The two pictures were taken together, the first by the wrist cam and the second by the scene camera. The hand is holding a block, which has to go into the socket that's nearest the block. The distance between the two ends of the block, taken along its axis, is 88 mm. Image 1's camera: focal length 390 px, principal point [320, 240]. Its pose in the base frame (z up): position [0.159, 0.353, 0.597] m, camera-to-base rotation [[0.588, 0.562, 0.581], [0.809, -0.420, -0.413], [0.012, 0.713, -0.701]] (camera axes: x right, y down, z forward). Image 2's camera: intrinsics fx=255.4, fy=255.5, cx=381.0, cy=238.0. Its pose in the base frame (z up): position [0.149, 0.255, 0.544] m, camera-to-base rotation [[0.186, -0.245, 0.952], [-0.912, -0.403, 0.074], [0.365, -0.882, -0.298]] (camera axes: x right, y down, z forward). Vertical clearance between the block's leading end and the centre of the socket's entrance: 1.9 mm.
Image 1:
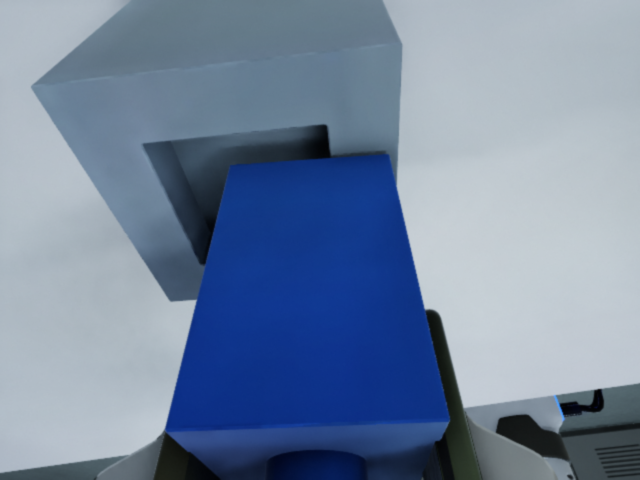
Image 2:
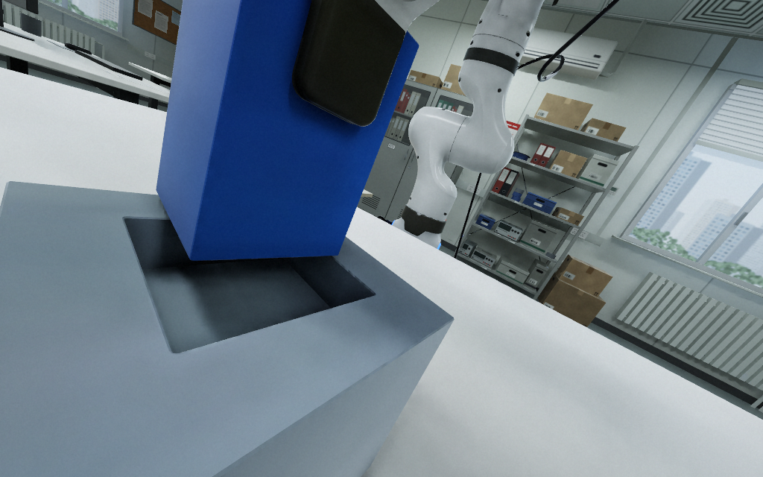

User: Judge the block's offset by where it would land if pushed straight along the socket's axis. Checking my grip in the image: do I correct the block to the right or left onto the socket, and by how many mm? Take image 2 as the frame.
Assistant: Right, 4.7 mm

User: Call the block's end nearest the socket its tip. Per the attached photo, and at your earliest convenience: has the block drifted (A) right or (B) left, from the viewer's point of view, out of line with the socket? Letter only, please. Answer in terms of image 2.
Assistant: B

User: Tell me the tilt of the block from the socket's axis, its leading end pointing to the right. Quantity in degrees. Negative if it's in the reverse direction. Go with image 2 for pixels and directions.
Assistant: -1

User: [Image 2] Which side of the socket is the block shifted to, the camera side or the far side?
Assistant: The far side, 18.8 mm.

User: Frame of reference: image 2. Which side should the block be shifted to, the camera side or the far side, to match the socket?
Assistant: The camera side, 18.8 mm.

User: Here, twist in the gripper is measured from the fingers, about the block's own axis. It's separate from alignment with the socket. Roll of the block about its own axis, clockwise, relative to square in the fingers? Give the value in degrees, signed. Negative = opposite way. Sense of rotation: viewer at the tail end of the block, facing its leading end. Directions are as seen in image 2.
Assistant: +1

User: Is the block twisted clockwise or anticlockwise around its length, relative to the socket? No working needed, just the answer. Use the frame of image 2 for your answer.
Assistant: clockwise

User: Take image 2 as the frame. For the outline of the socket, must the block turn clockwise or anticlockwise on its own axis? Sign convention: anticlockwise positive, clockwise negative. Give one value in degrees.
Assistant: +2
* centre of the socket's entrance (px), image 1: [254, 206]
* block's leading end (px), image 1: [315, 217]
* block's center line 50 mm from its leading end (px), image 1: [315, 367]
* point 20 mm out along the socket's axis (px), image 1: [246, 253]
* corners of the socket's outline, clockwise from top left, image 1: [140, 143], [327, 123], [341, 254], [201, 266]
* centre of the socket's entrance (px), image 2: [260, 258]
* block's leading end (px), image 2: [252, 225]
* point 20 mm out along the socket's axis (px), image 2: [277, 194]
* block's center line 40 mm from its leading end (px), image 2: [283, 105]
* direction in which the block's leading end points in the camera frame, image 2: [-0.38, 0.88, 0.28]
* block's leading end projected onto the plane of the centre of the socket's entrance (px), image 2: [250, 229]
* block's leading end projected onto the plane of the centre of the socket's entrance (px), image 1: [315, 213]

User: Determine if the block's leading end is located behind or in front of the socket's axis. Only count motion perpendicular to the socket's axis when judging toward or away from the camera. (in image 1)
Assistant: behind
